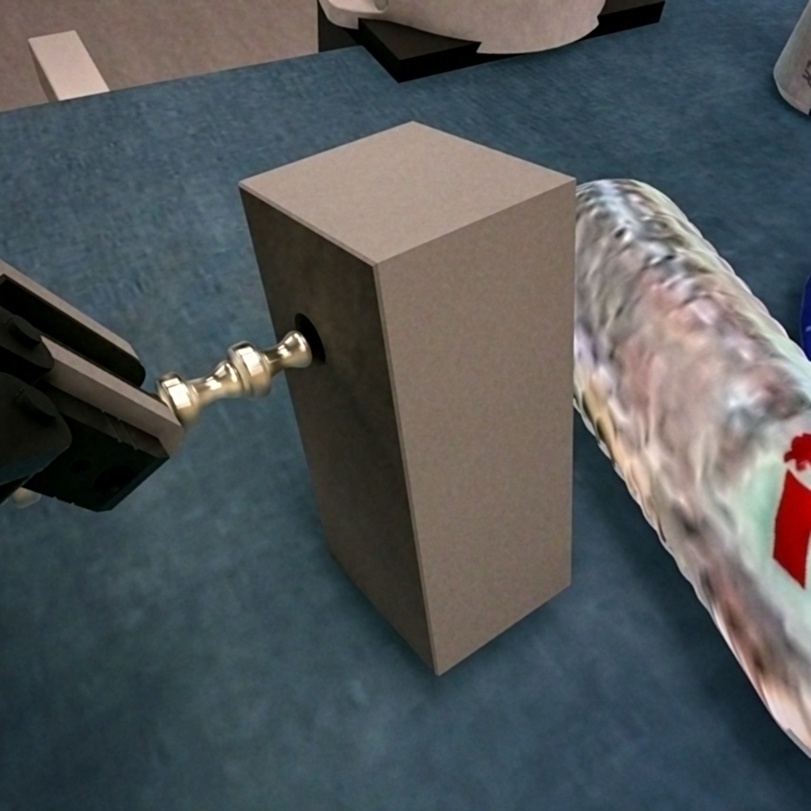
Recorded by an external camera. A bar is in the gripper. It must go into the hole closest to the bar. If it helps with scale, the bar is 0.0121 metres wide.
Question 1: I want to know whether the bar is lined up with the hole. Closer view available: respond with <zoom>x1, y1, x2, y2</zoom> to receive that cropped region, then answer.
<zoom>130, 230, 360, 460</zoom>
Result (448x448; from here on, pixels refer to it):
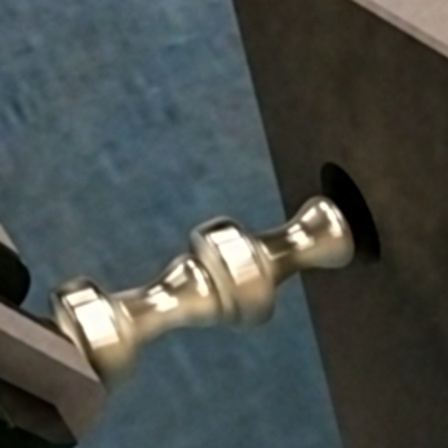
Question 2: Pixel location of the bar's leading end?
x=343, y=225
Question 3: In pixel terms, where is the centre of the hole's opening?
x=349, y=215
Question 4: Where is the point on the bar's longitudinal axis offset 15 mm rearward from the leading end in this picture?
x=219, y=280
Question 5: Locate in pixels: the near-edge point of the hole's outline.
x=368, y=206
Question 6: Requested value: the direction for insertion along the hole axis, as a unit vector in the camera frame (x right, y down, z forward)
[0.81, -0.42, 0.40]
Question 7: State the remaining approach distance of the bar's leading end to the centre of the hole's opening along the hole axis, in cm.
0.3 cm
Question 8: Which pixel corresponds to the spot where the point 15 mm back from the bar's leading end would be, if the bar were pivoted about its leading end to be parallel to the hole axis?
x=219, y=281
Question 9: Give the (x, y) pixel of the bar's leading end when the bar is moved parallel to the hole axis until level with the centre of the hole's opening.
x=366, y=214
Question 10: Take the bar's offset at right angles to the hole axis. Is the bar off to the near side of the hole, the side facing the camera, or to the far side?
near
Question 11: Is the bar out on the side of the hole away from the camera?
No
